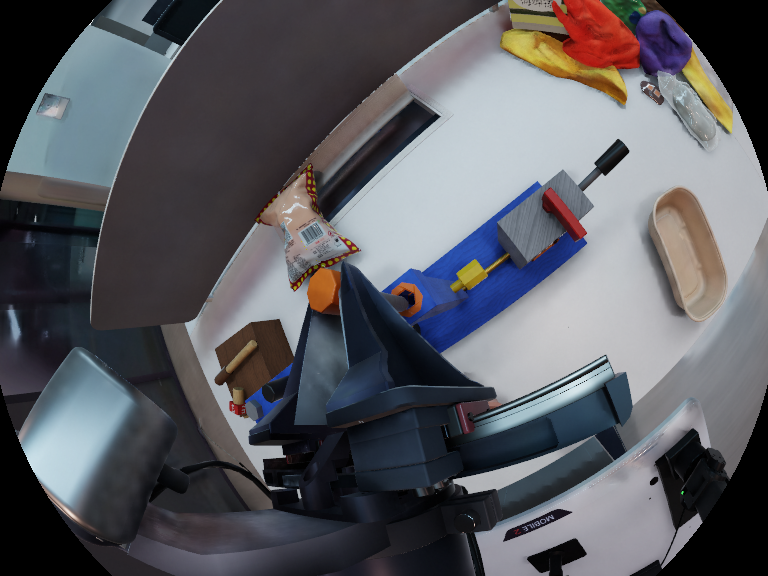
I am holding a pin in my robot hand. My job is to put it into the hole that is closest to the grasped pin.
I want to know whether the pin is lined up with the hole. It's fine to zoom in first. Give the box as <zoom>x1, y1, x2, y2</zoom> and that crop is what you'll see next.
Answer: <zoom>370, 260, 470, 360</zoom>
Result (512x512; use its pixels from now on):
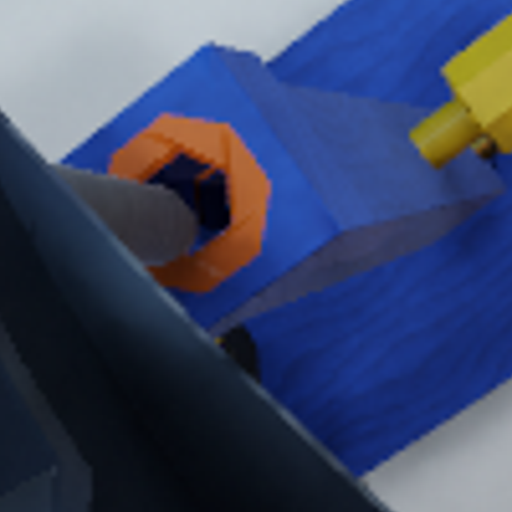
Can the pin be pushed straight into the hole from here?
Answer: Not yet. Swing the pin's tail end 10° toward the bottom of the picture and 12° nearer to the camera, pivoting on its leading end. Move the pin 3 mm toward the top of the picture. Then push it straight in.
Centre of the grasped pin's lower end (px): (176, 230)
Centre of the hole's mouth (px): (184, 203)
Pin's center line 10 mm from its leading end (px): (131, 222)
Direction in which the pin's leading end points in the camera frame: [0.61, 0.15, 0.78]
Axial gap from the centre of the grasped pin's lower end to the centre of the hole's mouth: 4 mm
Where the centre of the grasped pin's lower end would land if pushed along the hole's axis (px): (186, 228)
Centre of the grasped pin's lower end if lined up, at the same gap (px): (174, 205)
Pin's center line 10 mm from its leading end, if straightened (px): (148, 234)
